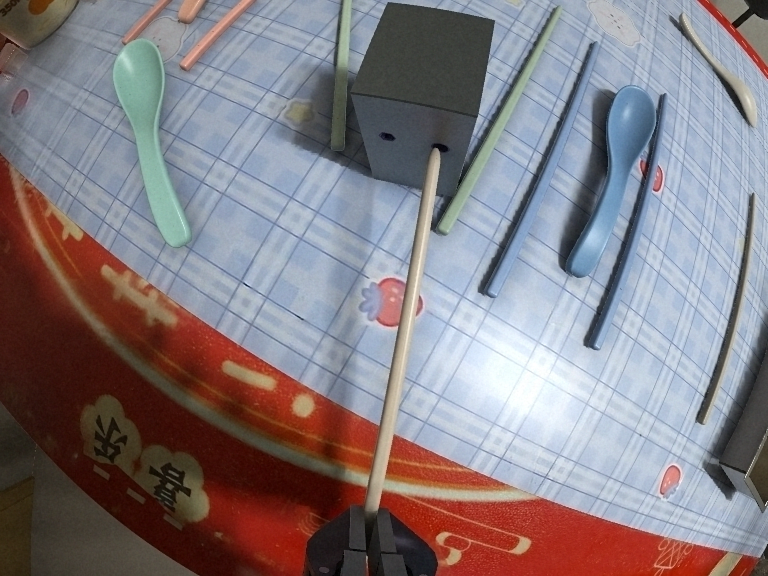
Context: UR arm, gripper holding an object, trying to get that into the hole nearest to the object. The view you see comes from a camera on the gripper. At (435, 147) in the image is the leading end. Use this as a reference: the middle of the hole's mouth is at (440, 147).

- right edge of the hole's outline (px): (448, 149)
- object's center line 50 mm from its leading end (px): (415, 271)
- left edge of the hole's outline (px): (432, 145)
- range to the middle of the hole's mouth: 14.8 cm
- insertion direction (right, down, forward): [0.26, -0.96, 0.08]
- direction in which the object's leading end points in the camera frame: [0.17, -0.98, -0.04]
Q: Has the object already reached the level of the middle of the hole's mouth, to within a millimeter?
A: yes
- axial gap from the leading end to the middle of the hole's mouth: 0.3 mm
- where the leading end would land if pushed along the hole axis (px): (436, 147)
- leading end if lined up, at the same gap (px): (440, 148)
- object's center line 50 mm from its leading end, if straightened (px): (405, 267)
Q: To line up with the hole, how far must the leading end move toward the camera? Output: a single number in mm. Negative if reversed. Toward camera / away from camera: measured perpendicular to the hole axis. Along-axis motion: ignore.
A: 0.3
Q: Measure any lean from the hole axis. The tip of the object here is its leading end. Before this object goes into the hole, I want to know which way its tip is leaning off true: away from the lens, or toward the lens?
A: Toward the lens
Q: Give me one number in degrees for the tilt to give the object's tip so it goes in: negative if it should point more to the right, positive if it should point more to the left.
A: -5°
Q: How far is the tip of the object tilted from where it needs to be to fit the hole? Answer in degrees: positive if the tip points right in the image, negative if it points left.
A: -5°
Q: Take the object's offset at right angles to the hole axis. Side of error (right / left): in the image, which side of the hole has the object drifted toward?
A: Left
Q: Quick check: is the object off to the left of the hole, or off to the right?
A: It's off to the left.
